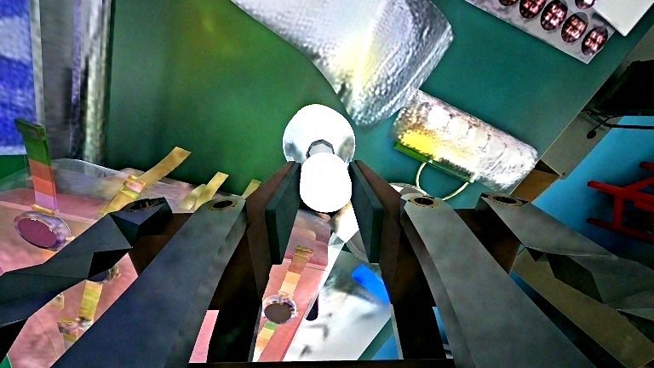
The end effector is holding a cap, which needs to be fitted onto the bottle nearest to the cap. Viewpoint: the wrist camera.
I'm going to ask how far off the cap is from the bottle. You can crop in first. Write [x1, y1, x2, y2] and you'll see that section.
[270, 100, 370, 200]
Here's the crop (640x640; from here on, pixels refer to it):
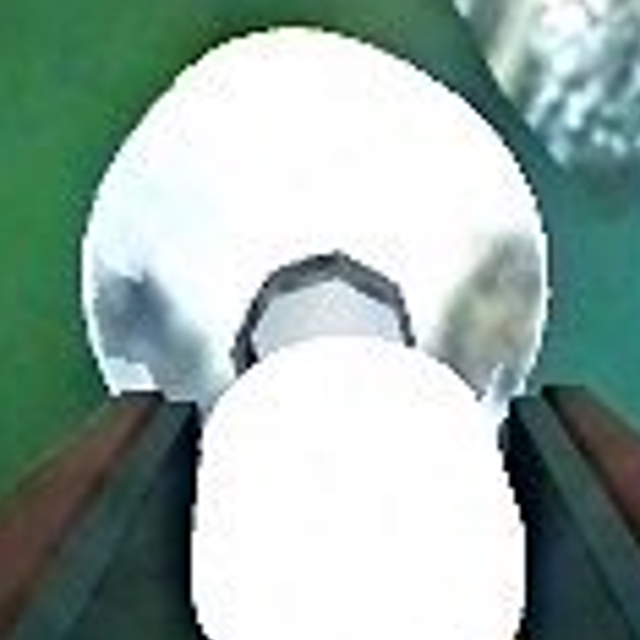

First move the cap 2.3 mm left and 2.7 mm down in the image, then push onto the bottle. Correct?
No. That move goes the wrong way. Tilt the cap's back end 12° up in the image, pivoting on its leading end. Move the cap 2.3 mm left and 2.7 mm up in the image. Then slide it straight on.
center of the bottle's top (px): x=326, y=365
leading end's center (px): x=349, y=475
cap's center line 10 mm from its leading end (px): x=350, y=532
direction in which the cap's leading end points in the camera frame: [-0.02, -0.54, 0.84]

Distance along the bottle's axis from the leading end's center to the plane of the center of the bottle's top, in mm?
Can't tell exactly from nearly end-on: probably 30 to 46 mm. A side view would settle it.
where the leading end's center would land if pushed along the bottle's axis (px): x=345, y=386
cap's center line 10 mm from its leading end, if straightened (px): x=350, y=510
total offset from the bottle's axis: 3.5 mm
